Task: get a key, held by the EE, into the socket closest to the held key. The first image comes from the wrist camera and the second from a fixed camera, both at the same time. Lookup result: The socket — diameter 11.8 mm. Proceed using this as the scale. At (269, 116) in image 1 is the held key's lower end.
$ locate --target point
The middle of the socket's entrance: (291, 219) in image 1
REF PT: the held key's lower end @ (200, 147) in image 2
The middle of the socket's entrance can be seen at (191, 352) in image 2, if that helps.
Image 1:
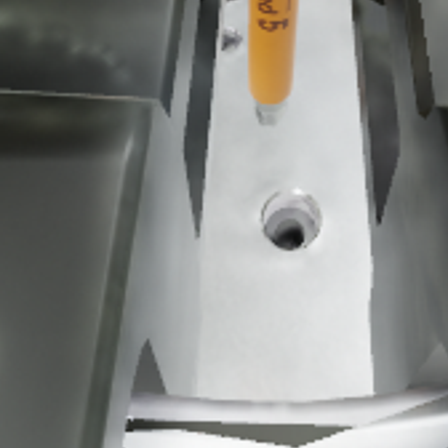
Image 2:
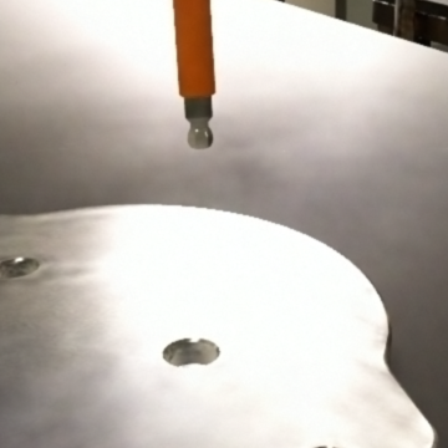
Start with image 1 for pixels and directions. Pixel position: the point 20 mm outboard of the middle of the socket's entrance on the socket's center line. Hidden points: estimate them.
(294, 168)
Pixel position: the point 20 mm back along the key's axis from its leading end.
(271, 57)
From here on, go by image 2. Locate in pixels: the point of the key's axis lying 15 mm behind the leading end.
(196, 76)
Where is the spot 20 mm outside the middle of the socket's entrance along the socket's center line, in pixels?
(186, 272)
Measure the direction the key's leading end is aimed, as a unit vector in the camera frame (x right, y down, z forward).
[0.06, 0.96, 0.28]
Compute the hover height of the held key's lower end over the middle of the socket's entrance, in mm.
46
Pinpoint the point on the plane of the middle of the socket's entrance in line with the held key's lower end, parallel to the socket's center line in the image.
(209, 338)
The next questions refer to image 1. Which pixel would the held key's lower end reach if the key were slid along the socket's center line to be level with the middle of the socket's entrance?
(264, 242)
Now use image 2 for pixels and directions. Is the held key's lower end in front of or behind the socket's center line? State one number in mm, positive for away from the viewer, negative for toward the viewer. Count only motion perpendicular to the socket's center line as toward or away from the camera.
6
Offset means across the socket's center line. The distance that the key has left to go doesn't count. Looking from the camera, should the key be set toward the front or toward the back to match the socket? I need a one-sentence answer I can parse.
It should be set toward the front.
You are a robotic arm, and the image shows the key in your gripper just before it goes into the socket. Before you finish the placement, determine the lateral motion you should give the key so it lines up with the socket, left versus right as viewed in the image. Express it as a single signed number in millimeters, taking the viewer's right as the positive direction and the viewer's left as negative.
-4 mm
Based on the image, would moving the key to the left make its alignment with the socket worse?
No
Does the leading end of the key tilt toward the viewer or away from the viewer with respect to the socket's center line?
Toward
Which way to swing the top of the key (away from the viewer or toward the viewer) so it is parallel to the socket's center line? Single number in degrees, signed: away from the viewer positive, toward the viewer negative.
-5
